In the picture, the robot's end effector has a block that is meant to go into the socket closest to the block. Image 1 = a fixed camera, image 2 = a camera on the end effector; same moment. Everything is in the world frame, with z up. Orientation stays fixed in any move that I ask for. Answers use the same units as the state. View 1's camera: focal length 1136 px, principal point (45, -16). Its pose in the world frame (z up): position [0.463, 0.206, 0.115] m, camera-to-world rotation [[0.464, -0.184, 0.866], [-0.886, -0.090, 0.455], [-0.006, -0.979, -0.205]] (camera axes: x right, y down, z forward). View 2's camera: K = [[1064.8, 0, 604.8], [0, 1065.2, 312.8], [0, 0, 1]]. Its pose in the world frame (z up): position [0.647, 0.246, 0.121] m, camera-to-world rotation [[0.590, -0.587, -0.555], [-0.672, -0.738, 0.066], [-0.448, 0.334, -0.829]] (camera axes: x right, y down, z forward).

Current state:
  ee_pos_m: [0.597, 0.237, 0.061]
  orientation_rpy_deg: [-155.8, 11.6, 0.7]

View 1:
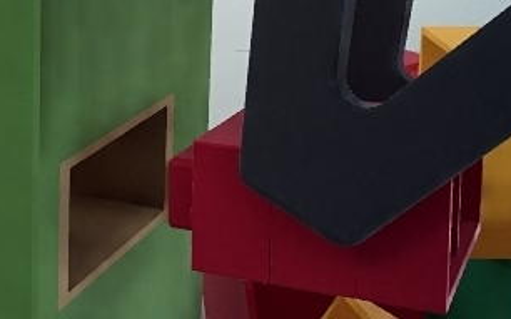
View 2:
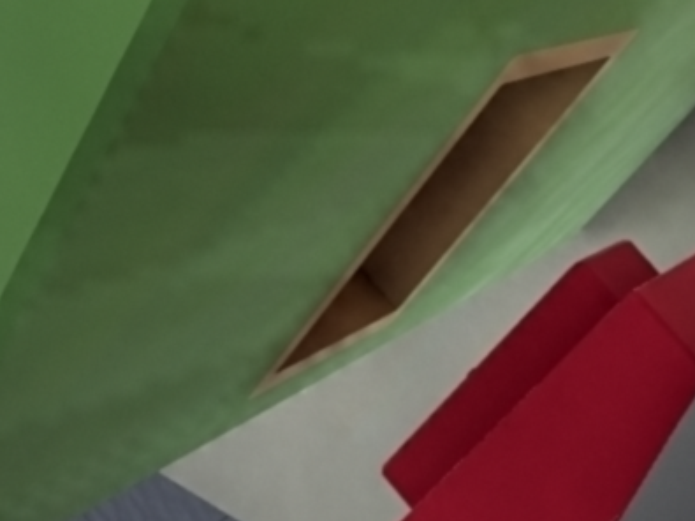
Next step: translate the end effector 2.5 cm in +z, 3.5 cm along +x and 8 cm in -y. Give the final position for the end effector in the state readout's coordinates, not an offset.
[0.632, 0.157, 0.086]
